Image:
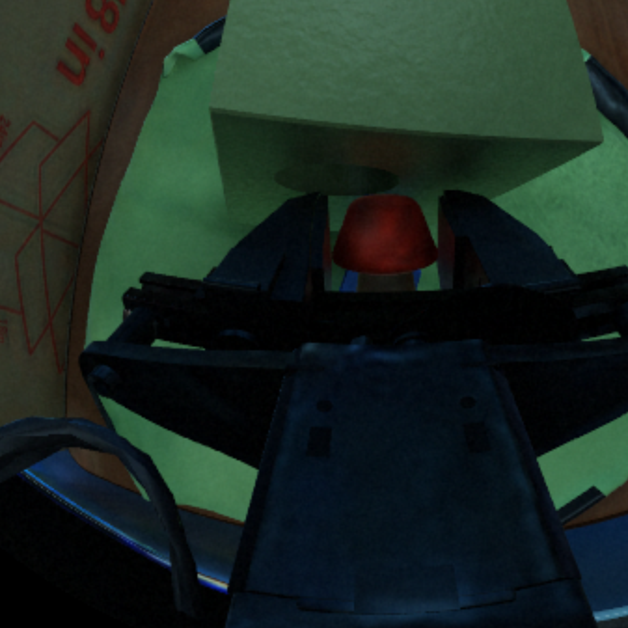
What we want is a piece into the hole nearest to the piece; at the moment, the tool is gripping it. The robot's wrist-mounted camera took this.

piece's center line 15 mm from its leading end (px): [385, 253]
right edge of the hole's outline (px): [400, 181]
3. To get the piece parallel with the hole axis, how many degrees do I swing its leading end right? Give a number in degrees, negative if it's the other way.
1
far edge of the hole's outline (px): [339, 195]
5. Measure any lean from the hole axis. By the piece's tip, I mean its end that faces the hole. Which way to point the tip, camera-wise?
Away from the camera.
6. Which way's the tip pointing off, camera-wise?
Toward the camera.
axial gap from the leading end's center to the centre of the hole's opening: 3 mm
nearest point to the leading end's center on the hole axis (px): [336, 194]
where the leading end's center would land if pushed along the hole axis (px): [383, 181]
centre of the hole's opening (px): [336, 182]
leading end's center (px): [383, 194]
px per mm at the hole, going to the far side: 1.0
